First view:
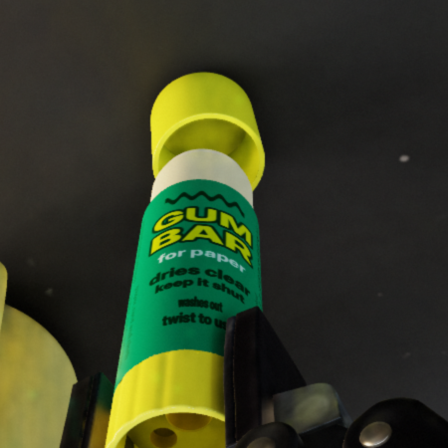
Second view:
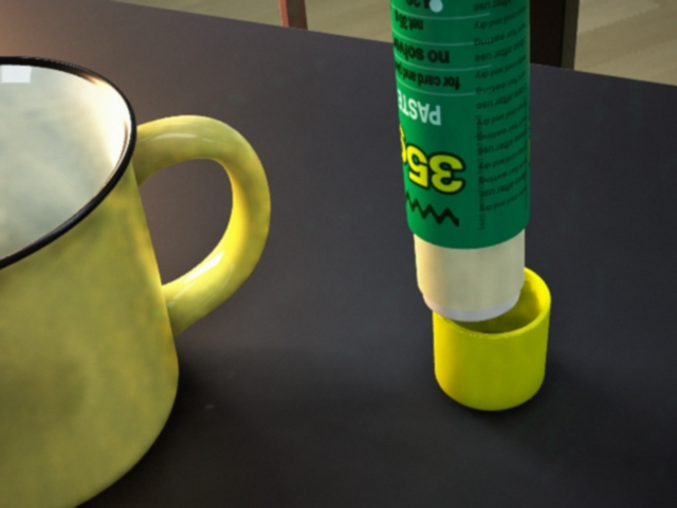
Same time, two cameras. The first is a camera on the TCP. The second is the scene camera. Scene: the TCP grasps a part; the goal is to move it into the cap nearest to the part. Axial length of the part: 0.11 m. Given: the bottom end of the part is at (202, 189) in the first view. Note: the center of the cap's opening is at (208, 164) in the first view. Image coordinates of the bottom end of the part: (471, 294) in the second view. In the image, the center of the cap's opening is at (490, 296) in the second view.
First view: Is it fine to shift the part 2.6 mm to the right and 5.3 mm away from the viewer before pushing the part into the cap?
Not yet. That move goes the wrong way. Swing the part's rear end 5 degrees to the right and 4 degrees away from the viewer, pivoting on its leading end. Shift the part 2.6 mm to the right and 5.3 mm toward the viewer. Then slide it straight in.
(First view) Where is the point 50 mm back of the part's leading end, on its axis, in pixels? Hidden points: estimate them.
(196, 288)
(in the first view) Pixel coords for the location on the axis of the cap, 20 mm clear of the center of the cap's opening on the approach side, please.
(214, 201)
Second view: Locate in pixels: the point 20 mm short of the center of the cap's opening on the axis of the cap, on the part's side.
(492, 237)
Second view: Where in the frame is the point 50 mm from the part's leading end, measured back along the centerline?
(464, 118)
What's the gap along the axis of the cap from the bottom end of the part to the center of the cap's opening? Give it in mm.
3.7 mm
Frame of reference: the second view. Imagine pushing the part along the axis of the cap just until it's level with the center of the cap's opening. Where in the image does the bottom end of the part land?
(471, 304)
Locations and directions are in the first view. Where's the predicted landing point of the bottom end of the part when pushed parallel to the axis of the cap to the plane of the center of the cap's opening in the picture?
(201, 182)
